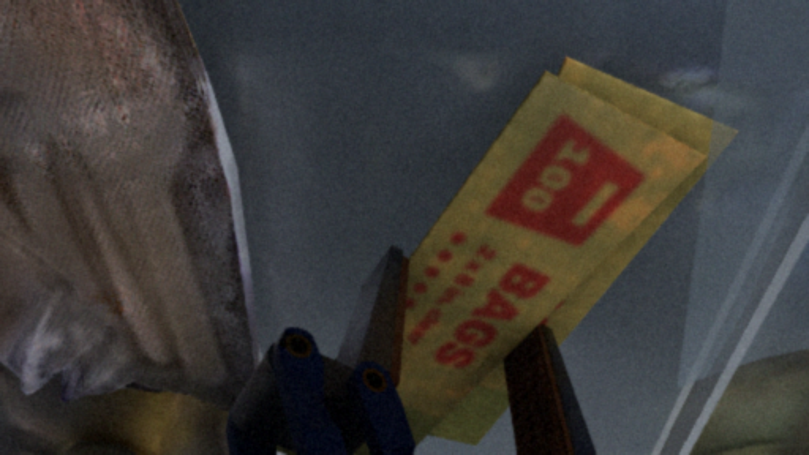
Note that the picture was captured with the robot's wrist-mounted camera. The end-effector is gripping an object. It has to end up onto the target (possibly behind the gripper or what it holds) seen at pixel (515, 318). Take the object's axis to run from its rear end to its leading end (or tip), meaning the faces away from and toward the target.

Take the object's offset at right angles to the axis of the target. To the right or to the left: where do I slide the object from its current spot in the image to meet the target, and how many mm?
To the right, 27.4 mm
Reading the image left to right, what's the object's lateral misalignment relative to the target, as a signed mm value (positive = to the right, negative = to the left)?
-27.4 mm
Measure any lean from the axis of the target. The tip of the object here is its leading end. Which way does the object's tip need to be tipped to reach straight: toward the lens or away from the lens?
Toward the lens, by 6.4°.
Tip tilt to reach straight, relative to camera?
6.4° toward the camera.
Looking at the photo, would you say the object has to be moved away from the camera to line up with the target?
Yes
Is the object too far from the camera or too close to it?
Too close to the camera, by 7.9 mm.
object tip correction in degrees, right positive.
4.5
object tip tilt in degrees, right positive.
-4.5
